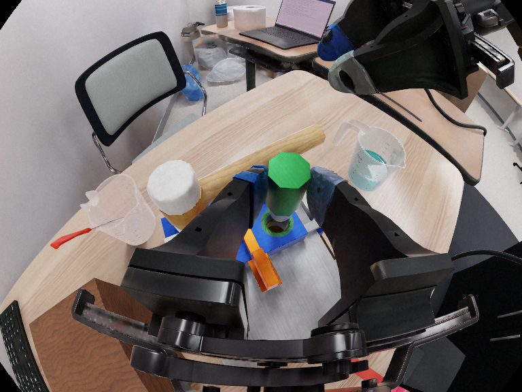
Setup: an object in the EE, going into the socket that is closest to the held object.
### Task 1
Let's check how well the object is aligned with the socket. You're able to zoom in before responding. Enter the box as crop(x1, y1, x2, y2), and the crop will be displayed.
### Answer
crop(210, 130, 330, 250)
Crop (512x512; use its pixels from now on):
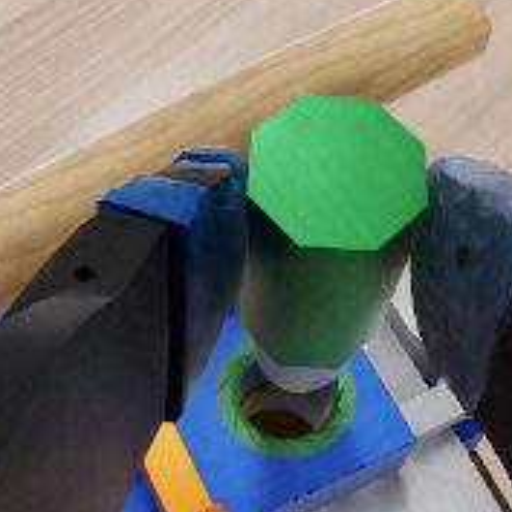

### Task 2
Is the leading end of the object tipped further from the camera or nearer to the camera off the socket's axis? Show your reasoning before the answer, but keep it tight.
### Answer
If it were straight, the object would be seen about 27° from end-on
It's seen about 21° from end-on
Its tail end leans 27 - 21 = 6° nearer to the camera, so its leading end points further from the camera
So: further

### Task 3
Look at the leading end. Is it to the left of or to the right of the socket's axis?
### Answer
right

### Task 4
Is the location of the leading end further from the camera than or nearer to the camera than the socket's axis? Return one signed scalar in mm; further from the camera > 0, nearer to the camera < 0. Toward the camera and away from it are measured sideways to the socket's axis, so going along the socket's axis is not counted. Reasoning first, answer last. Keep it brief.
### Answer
Leading end at [299, 355], socket at [286, 391]
Gap along the axis ≈ 9.8 mm
Pushed straight in, it lands at [295, 378]
Its miss has a component of 14.7 px further from the camera
Scale that way ≈ 4.74 px/mm
Offset = 14.7 / 4.74 = 3.1 mm
So: 3.1
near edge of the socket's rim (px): [277, 439]
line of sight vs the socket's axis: 24°
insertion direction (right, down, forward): [0.00, 0.51, 0.86]
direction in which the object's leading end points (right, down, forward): [0.01, 0.43, 0.90]
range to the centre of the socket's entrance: 17.4 cm
